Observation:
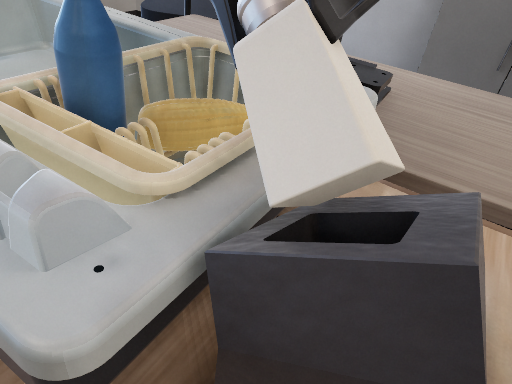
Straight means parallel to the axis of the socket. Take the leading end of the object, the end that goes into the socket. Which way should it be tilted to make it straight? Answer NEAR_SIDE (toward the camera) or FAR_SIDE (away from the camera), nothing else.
FAR_SIDE
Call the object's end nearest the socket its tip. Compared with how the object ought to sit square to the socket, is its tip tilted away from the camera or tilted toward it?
Toward it
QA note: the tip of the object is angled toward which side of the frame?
Right
